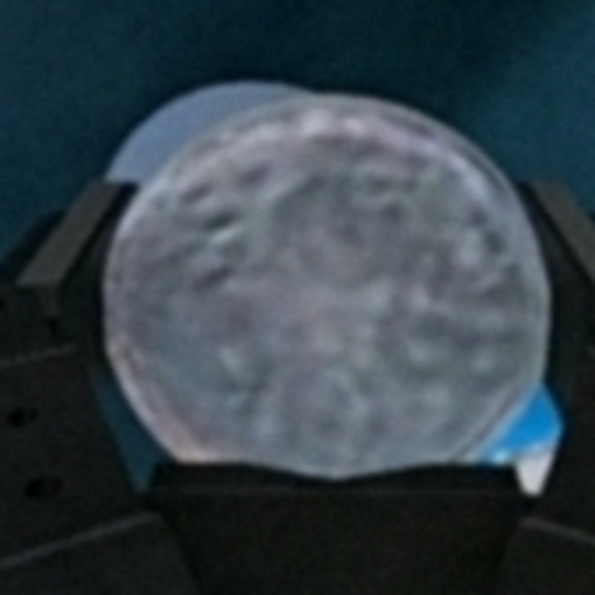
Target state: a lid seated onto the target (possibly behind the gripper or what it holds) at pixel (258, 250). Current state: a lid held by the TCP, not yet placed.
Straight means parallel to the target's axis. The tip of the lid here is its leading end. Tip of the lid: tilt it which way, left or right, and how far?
13° to the left
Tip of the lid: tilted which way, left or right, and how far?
13° to the right
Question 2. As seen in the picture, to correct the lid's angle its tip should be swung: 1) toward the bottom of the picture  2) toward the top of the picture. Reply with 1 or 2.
1
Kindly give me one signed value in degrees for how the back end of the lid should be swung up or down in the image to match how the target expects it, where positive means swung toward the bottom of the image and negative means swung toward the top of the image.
-20°
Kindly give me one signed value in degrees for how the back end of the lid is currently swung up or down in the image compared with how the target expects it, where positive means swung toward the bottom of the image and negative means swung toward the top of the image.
+20°
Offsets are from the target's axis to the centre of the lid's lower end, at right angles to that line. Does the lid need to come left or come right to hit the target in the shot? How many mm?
Left, 3 mm
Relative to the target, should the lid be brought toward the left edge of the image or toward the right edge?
It should be brought toward the left edge.
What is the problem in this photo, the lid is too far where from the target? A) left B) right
B
